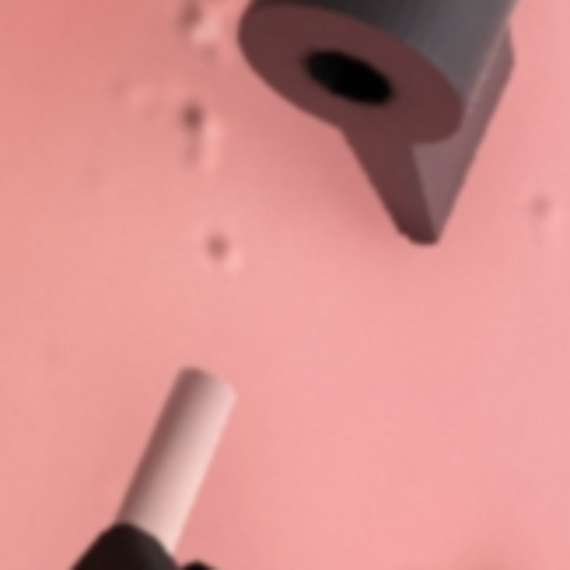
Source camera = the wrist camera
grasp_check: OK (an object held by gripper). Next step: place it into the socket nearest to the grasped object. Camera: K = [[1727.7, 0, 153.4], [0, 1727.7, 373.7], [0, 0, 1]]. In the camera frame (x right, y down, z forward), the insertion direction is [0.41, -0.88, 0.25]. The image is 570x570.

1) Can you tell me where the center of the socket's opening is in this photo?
[348, 78]
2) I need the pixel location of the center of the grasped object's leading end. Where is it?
[207, 379]
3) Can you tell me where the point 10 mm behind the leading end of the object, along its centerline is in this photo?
[159, 495]
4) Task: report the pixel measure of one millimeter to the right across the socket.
12.2
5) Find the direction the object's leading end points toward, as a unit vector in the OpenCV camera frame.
[0.38, -0.88, 0.28]
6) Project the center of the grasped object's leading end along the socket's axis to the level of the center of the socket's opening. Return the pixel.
[347, 77]
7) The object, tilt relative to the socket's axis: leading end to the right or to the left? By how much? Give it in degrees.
left, 2°
